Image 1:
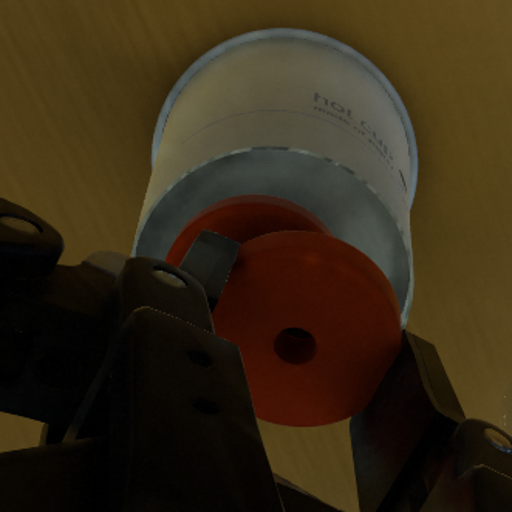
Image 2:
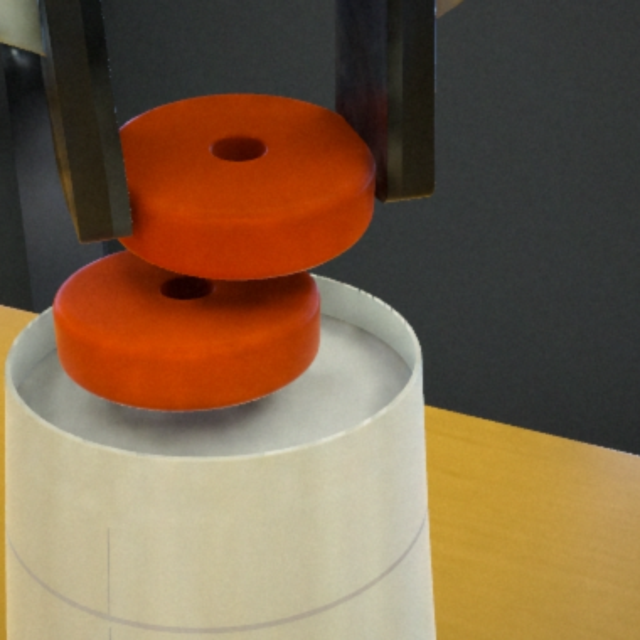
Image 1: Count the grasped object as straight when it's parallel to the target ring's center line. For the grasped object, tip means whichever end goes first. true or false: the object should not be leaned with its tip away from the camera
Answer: false
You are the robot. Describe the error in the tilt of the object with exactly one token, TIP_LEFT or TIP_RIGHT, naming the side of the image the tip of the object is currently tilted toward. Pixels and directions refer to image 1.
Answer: TIP_RIGHT
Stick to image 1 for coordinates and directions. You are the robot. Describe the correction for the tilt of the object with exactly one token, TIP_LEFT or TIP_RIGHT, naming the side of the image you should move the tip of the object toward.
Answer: TIP_LEFT
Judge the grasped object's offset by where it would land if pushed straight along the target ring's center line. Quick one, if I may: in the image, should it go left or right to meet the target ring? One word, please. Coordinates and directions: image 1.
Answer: left
